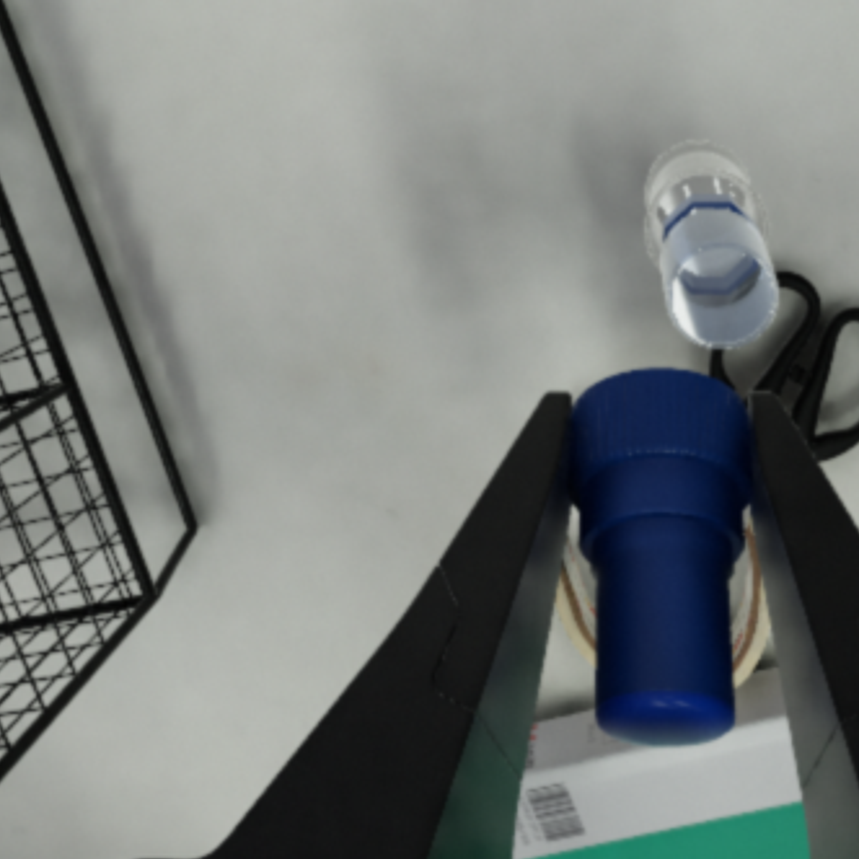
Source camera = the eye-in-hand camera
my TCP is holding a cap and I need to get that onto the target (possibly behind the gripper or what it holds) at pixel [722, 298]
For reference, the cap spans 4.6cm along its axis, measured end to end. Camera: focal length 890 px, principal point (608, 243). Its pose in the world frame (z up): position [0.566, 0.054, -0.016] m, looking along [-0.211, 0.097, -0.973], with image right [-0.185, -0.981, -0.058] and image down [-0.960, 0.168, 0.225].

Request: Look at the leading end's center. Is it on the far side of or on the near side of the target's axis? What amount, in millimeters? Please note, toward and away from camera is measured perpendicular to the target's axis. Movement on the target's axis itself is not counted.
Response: 11 mm to the far side

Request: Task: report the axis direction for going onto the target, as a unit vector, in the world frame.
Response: [0.00, 0.00, -1.00]

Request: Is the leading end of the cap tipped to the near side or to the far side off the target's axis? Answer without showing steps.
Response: Near side

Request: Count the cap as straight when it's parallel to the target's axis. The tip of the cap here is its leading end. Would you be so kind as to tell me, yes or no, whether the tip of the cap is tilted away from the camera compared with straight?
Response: No

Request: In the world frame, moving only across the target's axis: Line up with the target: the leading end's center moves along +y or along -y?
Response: -y

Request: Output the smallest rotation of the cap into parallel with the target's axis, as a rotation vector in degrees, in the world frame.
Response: [5, 33, 0]
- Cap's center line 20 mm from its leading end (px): (661, 537)
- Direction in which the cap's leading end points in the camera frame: [0.02, -0.72, 0.69]
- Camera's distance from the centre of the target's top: 16.4 cm
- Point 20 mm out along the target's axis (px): (730, 333)
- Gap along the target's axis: 25 mm
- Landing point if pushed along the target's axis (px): (659, 362)
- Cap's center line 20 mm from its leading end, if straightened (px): (658, 478)
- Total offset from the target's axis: 17 mm
